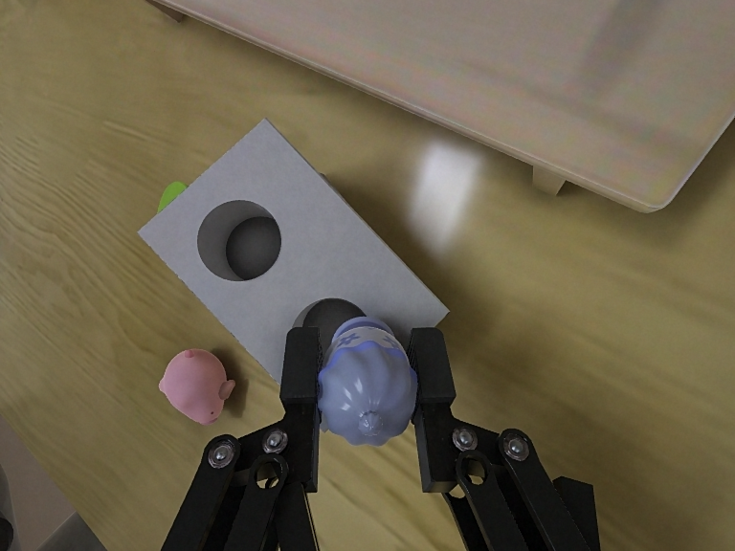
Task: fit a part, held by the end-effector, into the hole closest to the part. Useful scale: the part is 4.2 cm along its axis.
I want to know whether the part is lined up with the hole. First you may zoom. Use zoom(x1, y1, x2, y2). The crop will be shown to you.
zoom(210, 160, 490, 440)
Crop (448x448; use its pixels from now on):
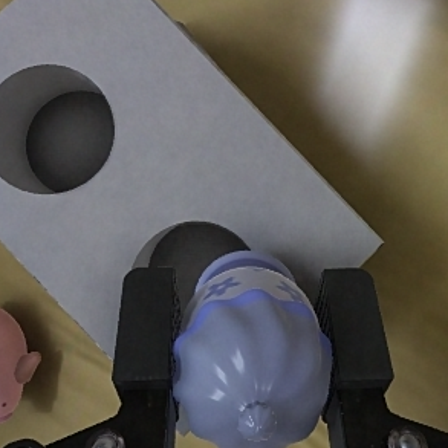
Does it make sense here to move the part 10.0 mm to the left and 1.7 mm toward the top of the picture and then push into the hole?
No. Tilt the part's back end 13° toward the top of the picture, pivoting on its leading end. Then make that move, and guide it straight in.
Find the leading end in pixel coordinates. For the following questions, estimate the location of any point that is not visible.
[246, 299]
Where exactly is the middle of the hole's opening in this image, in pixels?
[196, 287]
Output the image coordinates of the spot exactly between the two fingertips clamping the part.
[248, 310]
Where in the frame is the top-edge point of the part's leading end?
[246, 249]
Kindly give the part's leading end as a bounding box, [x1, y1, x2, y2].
[194, 249, 298, 348]
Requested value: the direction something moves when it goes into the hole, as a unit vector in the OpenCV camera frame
[-0.03, 0.05, 1.00]
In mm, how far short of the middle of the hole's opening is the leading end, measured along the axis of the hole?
Hard to tell from nearly end-on: roughly 2 to 14 mm. A look from the side would help.
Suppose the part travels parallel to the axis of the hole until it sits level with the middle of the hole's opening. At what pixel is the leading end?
[246, 296]
